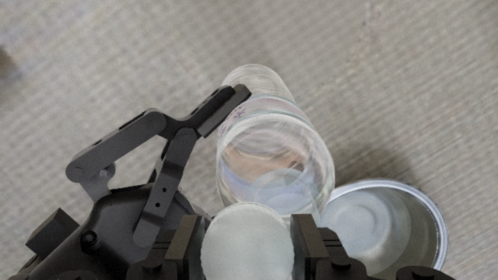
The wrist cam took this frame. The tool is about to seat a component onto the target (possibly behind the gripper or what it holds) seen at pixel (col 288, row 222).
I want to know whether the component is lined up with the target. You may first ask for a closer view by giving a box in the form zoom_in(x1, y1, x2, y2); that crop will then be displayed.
zoom_in(110, 10, 380, 280)
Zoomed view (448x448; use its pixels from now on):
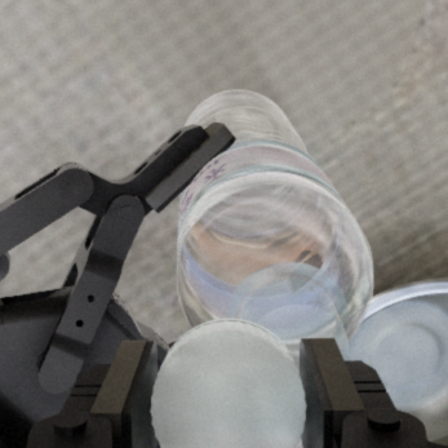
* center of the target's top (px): (296, 352)
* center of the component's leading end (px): (228, 391)
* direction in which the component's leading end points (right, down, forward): [0.02, 0.02, 1.00]
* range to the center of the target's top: 17.9 cm
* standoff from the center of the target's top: 17.1 mm
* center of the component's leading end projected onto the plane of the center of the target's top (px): (224, 351)
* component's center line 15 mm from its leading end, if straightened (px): (233, 434)
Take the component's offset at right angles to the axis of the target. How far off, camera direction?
3.9 mm too close to the camera.
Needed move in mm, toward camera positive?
-3.9 mm
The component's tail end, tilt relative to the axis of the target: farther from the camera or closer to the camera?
closer
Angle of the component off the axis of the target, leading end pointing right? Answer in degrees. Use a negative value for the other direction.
1
